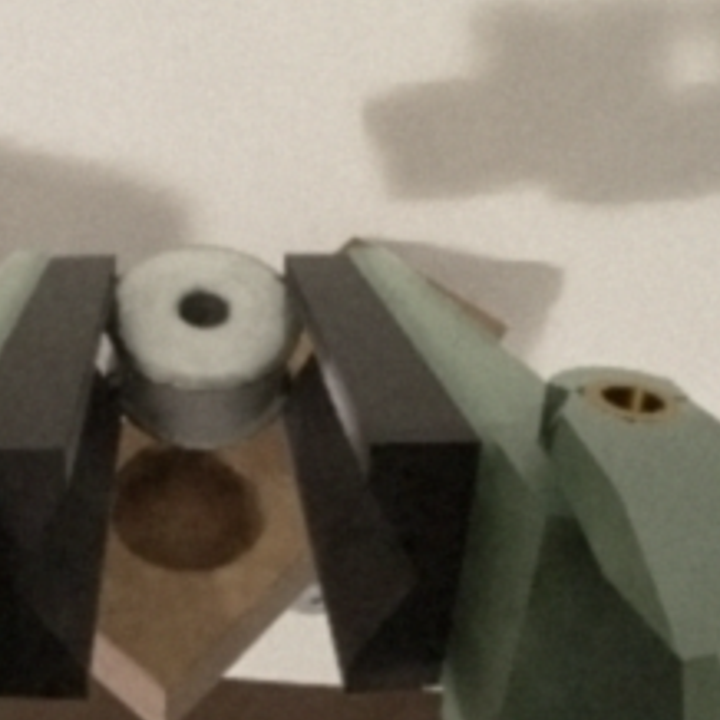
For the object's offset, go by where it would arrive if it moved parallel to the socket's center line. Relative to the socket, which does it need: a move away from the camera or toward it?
away
